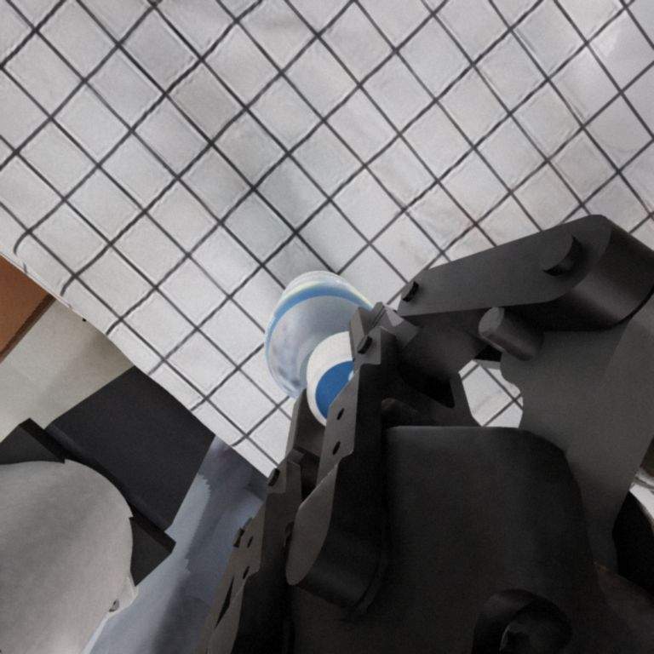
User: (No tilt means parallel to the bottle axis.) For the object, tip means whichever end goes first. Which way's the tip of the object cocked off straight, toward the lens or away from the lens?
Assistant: Toward
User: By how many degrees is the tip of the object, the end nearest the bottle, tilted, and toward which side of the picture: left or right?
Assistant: 4.3° to the right
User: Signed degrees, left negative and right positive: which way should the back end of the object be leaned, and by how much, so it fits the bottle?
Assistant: +4.3°
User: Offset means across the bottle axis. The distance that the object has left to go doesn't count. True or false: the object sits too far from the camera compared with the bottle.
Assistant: False
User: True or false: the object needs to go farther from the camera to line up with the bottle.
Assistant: True
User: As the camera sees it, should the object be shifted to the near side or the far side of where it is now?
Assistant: the far side
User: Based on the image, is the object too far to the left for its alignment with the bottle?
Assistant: No
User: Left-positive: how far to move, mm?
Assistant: 8 mm
